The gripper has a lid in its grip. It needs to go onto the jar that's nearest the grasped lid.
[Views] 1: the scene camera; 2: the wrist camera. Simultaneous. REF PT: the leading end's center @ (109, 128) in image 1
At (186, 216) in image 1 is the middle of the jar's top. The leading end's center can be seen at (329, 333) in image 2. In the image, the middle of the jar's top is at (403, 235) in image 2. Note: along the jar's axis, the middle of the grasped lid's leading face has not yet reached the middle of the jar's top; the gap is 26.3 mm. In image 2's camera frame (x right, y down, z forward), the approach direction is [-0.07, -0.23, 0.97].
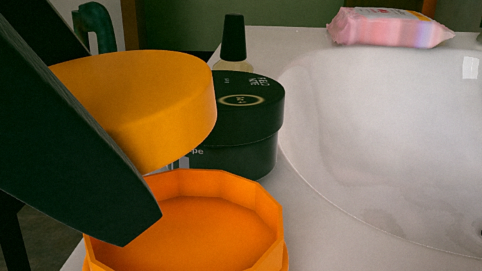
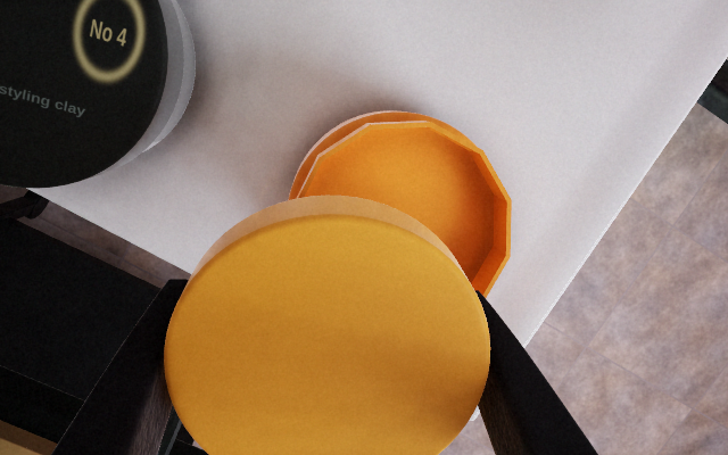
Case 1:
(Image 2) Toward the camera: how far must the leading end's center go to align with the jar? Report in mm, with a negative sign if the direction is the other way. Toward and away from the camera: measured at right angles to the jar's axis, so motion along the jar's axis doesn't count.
12.8

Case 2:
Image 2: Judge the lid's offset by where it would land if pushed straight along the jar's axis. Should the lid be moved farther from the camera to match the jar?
No

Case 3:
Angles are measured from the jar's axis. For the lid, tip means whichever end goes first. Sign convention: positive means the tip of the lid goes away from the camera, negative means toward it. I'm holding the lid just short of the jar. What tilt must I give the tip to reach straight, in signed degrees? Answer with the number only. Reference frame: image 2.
7
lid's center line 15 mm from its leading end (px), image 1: (97, 87)
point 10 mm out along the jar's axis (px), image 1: (185, 190)
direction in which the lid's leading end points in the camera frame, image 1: [0.10, 0.88, 0.47]
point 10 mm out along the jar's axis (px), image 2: (408, 243)
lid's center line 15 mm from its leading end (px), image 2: (331, 368)
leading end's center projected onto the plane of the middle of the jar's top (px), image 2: (328, 297)
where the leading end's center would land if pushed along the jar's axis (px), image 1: (117, 195)
